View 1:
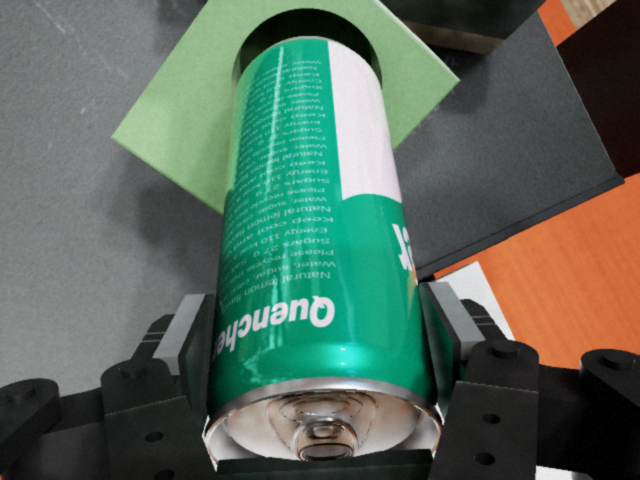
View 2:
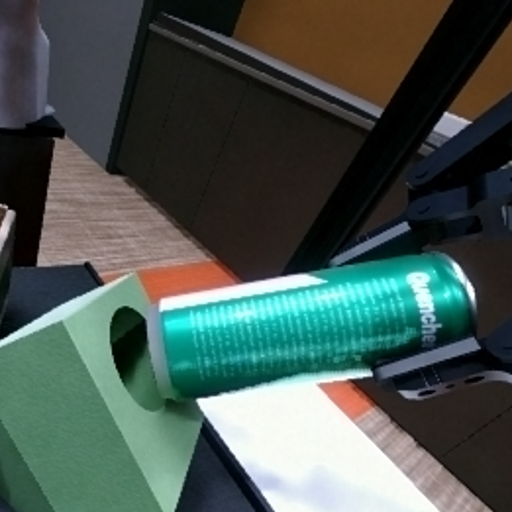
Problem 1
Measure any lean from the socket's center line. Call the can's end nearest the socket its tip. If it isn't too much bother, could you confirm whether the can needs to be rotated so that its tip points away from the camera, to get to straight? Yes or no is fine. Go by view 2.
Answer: Yes
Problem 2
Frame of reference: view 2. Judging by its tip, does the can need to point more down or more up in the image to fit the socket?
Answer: down
